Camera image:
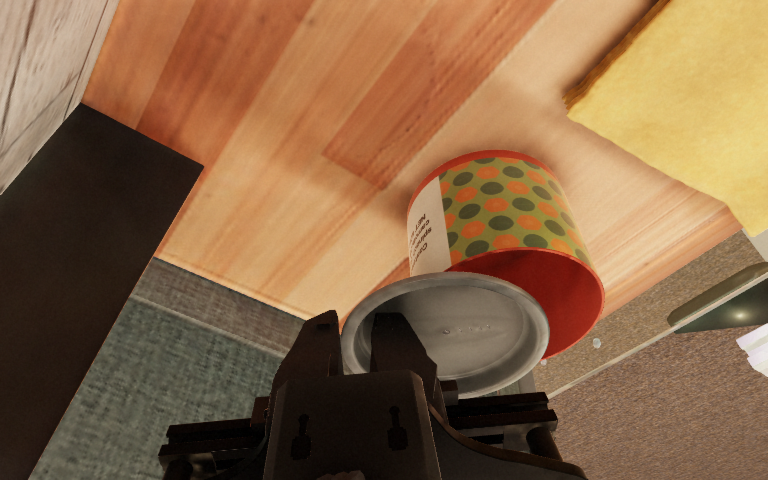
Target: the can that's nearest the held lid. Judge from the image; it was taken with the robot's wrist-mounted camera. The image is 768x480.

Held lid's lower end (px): (442, 330)
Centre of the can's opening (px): (507, 315)
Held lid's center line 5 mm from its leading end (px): (443, 342)
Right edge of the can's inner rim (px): (602, 301)
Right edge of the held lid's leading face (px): (528, 318)
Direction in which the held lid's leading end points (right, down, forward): [0.00, -0.68, 0.73]
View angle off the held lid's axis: 53°
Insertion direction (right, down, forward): [-0.01, -0.68, 0.73]
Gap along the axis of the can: 6 mm
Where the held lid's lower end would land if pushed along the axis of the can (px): (440, 316)

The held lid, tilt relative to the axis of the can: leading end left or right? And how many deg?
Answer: 0°

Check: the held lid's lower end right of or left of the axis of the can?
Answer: Left

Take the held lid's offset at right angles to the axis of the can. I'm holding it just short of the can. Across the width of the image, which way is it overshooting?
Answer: To the left.

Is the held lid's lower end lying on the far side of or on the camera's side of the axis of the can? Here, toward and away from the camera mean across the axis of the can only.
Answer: Camera's side

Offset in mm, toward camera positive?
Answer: 5 mm
